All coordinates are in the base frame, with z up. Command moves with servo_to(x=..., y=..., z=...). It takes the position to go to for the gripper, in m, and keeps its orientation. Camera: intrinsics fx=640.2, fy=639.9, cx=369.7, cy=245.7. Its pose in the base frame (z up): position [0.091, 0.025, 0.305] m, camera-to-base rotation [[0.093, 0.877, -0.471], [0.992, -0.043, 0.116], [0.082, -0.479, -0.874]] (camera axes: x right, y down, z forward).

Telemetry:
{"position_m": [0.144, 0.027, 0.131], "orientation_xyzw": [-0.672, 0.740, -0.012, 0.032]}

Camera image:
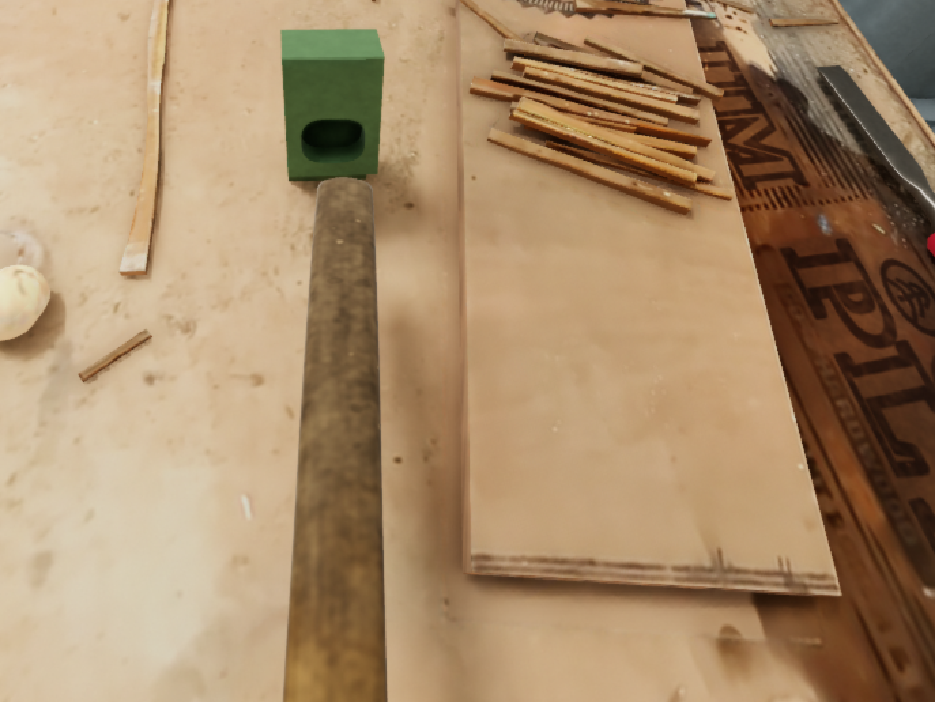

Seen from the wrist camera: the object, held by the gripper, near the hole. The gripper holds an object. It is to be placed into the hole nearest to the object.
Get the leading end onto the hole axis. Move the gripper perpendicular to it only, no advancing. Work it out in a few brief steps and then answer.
Now at [0.144, 0.027, 0.131]
Move by [-0.001, -0.003, 0.003]
x: 0.144 - 0.001 = 0.143
y: 0.027 - 0.003 = 0.024
z: 0.131 + 0.003 = 0.134
So: servo_to(x=0.143, y=0.024, z=0.134)
